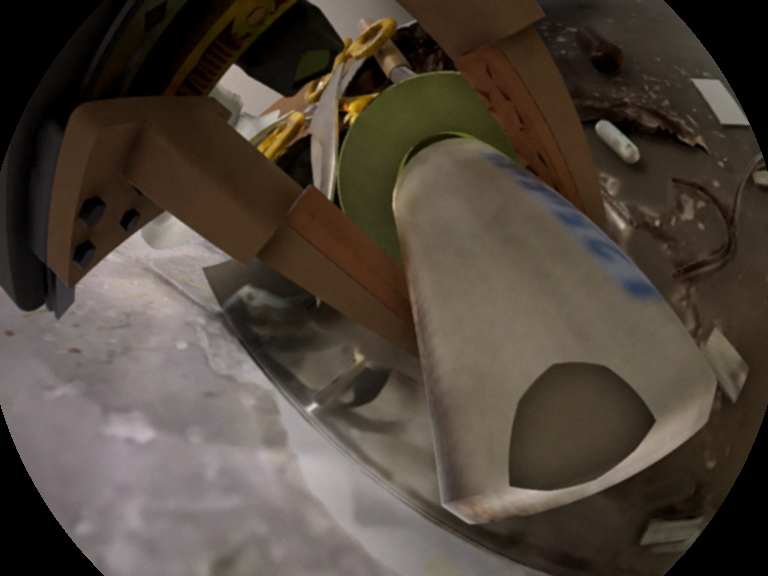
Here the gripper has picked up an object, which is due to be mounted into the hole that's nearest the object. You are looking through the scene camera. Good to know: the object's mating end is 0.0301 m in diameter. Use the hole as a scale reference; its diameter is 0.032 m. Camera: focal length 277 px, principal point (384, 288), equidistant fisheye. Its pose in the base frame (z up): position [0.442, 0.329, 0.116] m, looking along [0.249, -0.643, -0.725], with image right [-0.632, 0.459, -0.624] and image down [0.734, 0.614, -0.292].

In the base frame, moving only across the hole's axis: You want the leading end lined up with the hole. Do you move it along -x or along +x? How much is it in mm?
0 mm
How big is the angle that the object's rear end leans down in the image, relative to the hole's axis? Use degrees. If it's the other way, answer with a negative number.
10.8
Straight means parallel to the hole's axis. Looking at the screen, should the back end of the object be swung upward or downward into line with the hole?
upward
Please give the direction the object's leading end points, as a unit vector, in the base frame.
[-0.29, -0.90, -0.32]
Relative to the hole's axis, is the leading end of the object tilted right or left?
Left
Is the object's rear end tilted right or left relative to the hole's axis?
Right
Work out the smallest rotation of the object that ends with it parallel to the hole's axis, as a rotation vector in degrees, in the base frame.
[14, -4, 0]
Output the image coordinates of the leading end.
(457, 200)
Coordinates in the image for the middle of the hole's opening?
(452, 187)
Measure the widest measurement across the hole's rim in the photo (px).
110 px
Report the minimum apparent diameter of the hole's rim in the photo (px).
106 px
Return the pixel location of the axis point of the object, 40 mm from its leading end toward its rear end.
(531, 341)
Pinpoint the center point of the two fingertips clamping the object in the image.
(501, 270)
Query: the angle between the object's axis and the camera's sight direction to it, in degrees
28.6°
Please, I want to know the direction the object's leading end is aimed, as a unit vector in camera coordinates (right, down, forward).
[-0.03, -0.67, 0.74]
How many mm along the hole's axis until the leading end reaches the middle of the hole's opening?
Unclear when looking along the axis: roughly 8 to 19 mm. A look from the side would settle it.
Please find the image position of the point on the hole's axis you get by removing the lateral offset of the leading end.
(458, 199)
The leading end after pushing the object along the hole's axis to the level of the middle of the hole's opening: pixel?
(451, 187)
